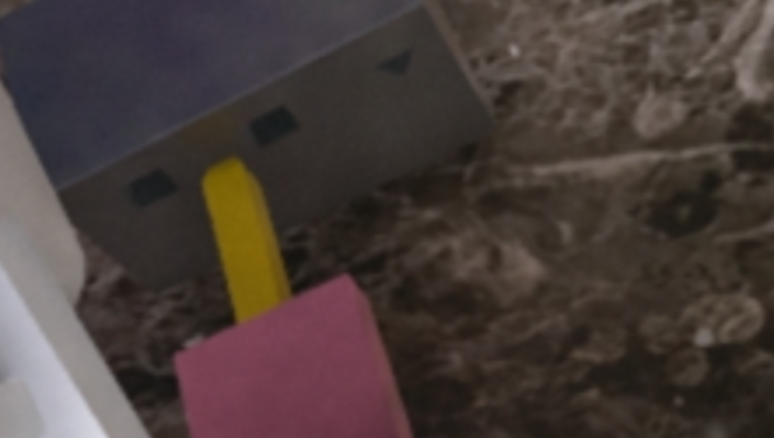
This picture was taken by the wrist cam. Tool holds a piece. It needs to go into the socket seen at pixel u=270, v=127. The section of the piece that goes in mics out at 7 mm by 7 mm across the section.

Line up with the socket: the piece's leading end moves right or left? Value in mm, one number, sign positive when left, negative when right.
-8.5
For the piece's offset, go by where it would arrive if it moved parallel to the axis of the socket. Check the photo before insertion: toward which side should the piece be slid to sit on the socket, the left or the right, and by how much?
The right, 8.5 mm
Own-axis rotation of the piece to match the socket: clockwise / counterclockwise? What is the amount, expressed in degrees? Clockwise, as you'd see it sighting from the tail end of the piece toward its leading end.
Unclear from this view: probably between 10° clockwise and 23° counterclockwise. I'd look again from closer, or from another side.
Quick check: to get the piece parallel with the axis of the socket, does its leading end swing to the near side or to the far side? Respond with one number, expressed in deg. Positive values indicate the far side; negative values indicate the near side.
-9
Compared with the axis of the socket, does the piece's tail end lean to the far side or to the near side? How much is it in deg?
9° to the near side
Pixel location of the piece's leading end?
[227, 170]
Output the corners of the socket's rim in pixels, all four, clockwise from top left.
[238, 127], [283, 104], [302, 127], [257, 149]
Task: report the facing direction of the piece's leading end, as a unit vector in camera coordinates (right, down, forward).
[-0.17, -0.74, 0.65]
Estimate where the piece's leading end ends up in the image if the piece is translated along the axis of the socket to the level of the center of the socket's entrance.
[220, 151]
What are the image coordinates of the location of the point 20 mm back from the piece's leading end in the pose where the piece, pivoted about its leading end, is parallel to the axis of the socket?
[264, 277]
